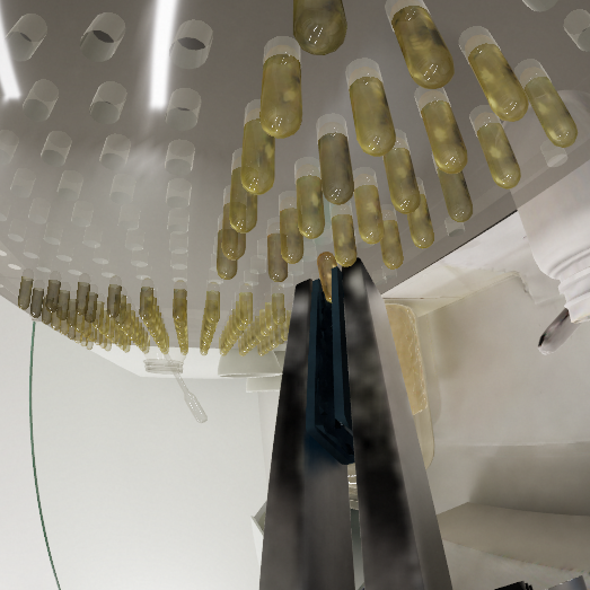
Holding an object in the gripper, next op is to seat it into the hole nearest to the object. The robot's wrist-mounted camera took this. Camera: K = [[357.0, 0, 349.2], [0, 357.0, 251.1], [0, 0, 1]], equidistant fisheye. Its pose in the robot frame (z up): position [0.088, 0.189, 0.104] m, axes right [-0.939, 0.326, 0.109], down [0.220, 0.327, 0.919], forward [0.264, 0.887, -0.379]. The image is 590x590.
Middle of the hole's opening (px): (323, 241)
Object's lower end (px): (324, 254)
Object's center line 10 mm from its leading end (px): (330, 277)
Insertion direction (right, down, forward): [-0.11, -0.92, 0.38]
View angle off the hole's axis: 66°
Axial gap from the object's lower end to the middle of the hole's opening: 0.004 m
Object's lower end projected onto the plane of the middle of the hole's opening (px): (323, 243)
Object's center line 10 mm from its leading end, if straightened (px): (327, 283)
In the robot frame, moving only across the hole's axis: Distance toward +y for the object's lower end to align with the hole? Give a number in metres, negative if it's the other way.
-0.002
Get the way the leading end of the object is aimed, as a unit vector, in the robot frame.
[0.23, 0.32, -0.92]
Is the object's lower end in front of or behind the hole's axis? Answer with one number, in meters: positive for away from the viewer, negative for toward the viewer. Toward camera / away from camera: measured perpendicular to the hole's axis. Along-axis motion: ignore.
0.002
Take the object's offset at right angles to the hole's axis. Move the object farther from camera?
No
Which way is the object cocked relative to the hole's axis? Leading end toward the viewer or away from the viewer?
Away
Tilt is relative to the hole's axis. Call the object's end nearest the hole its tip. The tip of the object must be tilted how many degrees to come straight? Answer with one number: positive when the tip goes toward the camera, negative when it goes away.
+23°
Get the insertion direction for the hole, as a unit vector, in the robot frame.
[0.00, 0.00, -1.00]
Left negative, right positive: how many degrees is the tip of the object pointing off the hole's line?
-6°
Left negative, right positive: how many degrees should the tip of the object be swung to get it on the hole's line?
6°
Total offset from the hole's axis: 0.002 m
